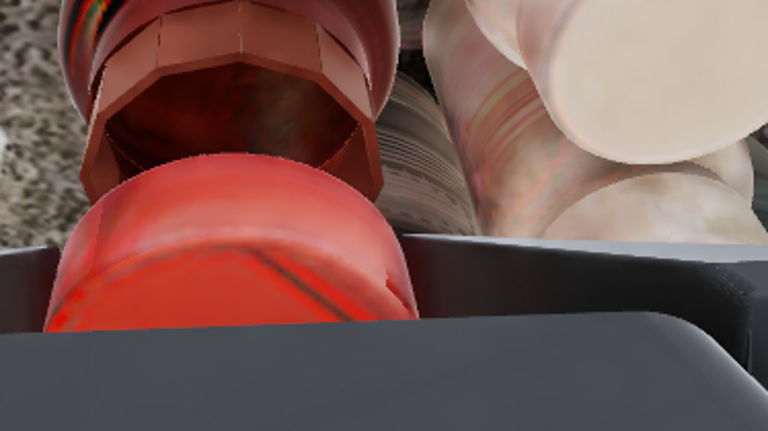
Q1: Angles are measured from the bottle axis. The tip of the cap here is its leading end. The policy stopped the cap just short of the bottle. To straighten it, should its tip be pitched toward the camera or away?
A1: Its tip should be pitched toward the camera.
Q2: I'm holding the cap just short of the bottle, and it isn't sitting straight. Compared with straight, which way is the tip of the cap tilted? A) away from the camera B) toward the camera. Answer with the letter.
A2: A
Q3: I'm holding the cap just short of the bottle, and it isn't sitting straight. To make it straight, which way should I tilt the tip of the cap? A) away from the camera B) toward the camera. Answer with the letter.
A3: B
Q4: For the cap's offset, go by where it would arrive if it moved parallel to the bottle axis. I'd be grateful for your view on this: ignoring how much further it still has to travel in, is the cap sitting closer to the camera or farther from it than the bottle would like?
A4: farther
